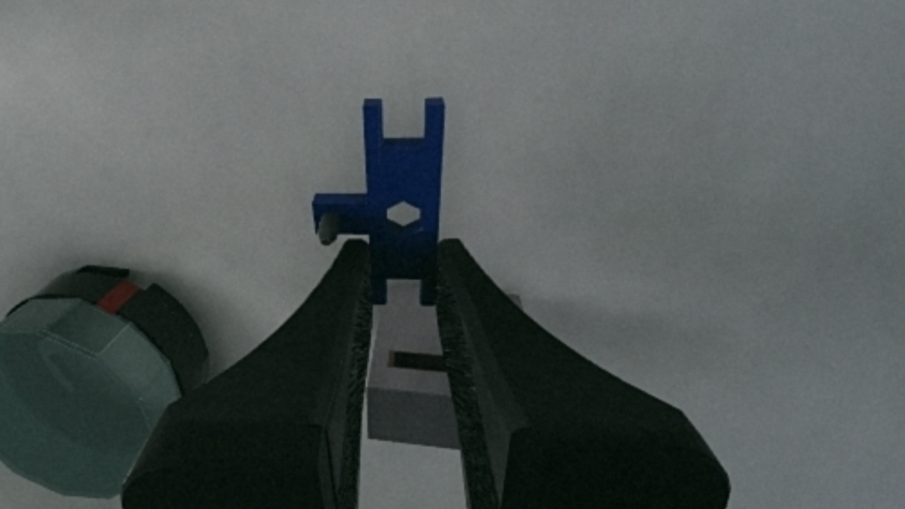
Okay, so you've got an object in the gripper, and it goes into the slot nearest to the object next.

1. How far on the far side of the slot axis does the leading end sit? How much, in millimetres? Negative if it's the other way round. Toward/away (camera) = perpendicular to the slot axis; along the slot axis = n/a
-4
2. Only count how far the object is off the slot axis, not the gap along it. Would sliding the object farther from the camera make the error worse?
No
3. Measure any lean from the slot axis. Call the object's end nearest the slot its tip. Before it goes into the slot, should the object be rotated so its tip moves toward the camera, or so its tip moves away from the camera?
It should be rotated so its tip moves toward the camera.
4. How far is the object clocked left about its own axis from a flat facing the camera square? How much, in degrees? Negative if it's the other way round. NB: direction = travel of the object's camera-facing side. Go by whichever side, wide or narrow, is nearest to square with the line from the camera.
-1
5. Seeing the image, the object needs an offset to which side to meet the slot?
The right
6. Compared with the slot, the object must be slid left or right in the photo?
Right
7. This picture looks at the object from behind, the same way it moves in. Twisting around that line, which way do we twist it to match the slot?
Clockwise.
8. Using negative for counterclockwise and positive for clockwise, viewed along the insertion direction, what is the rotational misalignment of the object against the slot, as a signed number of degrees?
-5°
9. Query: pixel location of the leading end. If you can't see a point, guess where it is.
(403, 299)
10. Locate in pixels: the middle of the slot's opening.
(424, 361)
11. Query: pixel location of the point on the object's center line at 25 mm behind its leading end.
(403, 232)
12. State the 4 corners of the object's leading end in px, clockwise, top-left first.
(372, 292), (433, 293), (434, 306), (372, 305)
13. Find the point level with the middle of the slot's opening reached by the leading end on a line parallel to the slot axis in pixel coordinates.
(403, 369)
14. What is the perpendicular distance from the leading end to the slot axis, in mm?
8
